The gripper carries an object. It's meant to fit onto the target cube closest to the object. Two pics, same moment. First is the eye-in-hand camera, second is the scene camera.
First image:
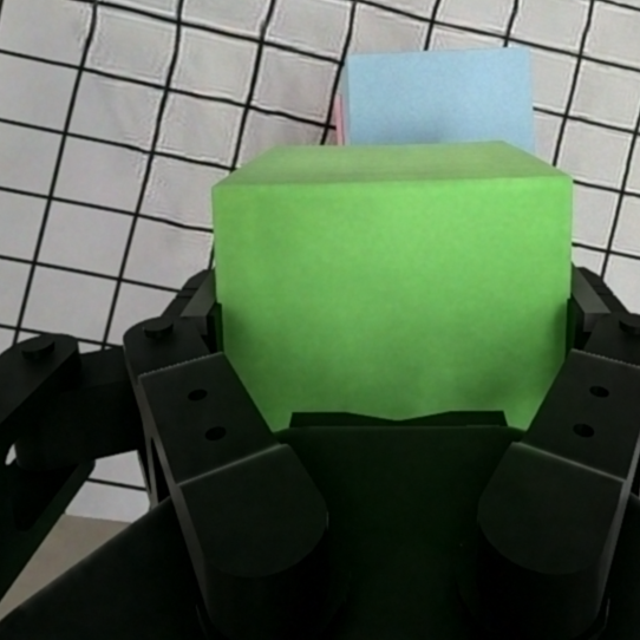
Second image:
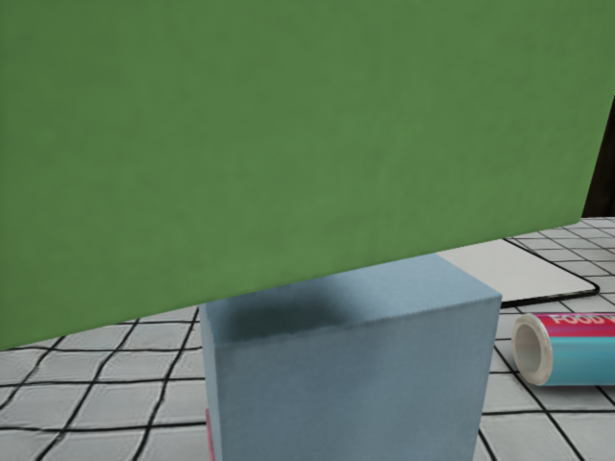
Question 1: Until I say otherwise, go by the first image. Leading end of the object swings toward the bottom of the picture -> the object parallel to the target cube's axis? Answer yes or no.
yes

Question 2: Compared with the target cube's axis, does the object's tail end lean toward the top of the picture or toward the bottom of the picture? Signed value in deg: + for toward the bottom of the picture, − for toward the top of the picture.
7

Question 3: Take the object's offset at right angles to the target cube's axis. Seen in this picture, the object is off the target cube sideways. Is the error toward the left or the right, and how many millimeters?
Toward the left, 24 mm

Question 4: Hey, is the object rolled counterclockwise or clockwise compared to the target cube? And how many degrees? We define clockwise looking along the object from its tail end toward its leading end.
clockwise, 2 degrees

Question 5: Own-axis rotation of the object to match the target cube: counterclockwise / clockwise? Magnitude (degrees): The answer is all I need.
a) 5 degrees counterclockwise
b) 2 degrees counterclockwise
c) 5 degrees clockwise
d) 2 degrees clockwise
b

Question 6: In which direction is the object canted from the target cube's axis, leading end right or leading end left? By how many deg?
right, 6 degrees

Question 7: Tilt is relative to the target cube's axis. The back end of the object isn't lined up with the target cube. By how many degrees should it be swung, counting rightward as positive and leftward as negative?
+6°

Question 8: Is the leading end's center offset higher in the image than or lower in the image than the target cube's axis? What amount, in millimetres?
lower, 34 mm

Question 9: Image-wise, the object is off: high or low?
Low

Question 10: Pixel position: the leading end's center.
(391, 250)

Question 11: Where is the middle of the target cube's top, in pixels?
(445, 145)

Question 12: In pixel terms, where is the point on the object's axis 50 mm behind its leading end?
(394, 310)

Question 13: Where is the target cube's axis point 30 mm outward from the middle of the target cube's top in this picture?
(463, 144)

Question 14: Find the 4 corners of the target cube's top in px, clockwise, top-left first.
(343, 53), (531, 44), (541, 233), (356, 248)

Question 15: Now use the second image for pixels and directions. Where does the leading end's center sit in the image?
(251, 184)

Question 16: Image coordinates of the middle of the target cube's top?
(320, 257)

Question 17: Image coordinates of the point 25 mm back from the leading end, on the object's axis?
(232, 29)

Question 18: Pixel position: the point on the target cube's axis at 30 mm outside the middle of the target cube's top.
(322, 155)

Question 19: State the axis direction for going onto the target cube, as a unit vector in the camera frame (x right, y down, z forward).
[-0.01, 0.94, 0.33]

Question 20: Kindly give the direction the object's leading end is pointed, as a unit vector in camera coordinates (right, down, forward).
[0.05, 0.89, 0.46]

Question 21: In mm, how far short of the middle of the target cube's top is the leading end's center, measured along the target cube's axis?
31 mm

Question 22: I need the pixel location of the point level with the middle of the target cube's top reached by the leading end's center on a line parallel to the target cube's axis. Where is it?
(257, 331)

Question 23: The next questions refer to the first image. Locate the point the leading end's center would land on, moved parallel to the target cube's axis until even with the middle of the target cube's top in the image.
(381, 237)

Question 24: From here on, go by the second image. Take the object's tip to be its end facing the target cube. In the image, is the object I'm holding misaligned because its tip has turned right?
Yes
